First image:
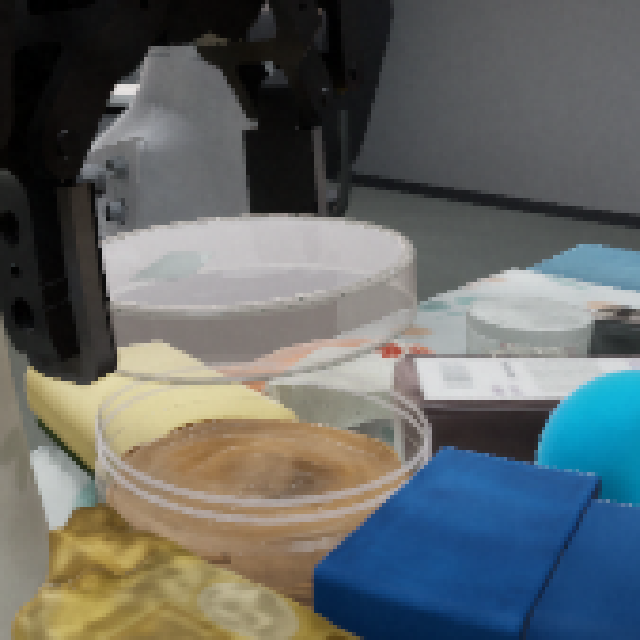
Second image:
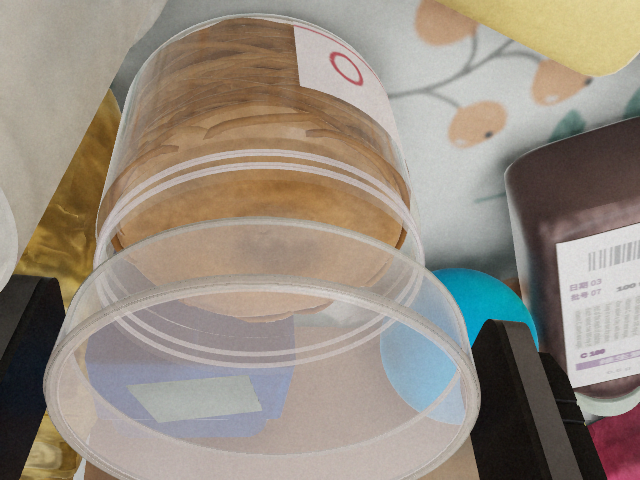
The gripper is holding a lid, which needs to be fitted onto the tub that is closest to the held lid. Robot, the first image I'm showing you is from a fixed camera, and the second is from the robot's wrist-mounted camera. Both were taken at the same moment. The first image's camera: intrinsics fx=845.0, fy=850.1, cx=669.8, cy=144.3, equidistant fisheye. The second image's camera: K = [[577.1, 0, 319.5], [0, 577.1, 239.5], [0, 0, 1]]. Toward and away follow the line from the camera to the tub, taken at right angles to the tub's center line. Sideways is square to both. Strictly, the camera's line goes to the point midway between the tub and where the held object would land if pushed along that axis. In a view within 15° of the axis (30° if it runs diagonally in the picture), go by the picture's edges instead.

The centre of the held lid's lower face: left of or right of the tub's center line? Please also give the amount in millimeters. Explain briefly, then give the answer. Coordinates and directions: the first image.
Leading end at [241, 314], tub at [262, 419]
Gap along the axis ≈ 24.2 mm
Pushed straight on, it lands at [243, 413]
Its miss has a component of 19.1 px left
Scale that way ≈ 4.13 px/mm
Offset = 19.1 / 4.13 = 4.6 mm
So: left, 4.6 mm
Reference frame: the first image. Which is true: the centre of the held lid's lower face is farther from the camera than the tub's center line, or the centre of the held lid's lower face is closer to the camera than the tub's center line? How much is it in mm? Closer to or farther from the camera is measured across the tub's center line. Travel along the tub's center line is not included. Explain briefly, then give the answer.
The first image: leading end at [241, 314], tub at [262, 419]
The second image: leading end at [269, 362], tub at [264, 287]
Let g be the gap along the axis, d the offset away from the first image's camera, and s the offset to the right in the first image
s ≈ -4.6 mm
In the first image it looks 23.6 mm out along the axis: 0.92 g + 0.39 d = 23.6
In the second image it looks 0.7 mm across the axis (right is positive): 0.88 d + 0.47 s = 0.7
Solving: g = 24.3 mm, d = 3.3 mm
So: farther, 3.3 mm
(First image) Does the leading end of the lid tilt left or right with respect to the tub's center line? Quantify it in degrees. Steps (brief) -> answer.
Leading end at [241, 314]
10 mm back along its center line: [236, 272]
If it were straight, that would be at [241, 272]
The difference has a component of 4.8 px left
At about 4.27 px/mm, that's 4.8 / 4.27 = 1.1 mm
Its rear end leans asin(1.1 / 10) = 6° that way, so its leading end points right
So: right, 6°
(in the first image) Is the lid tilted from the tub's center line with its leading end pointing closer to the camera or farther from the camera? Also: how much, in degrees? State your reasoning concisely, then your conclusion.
If it were straight, the lid would be seen about 74° from end-on
It's seen about 73° from end-on
Its rear end leans 74 - 73 = 1° closer to the camera, so its leading end points farther from the camera
So: farther, 1°
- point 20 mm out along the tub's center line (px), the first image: [261, 337]
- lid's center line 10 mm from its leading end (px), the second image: [267, 404]
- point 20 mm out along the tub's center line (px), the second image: [266, 359]
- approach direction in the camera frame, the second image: [-0.08, -0.75, 0.66]
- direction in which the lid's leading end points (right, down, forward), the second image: [-0.01, -0.69, 0.73]
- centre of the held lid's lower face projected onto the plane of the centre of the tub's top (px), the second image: [266, 273]
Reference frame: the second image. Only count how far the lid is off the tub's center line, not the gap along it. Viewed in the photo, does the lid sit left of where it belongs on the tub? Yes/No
No
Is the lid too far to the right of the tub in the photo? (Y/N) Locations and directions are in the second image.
Y
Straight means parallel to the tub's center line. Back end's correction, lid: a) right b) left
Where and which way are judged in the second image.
a
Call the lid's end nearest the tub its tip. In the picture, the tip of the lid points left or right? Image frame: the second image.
right
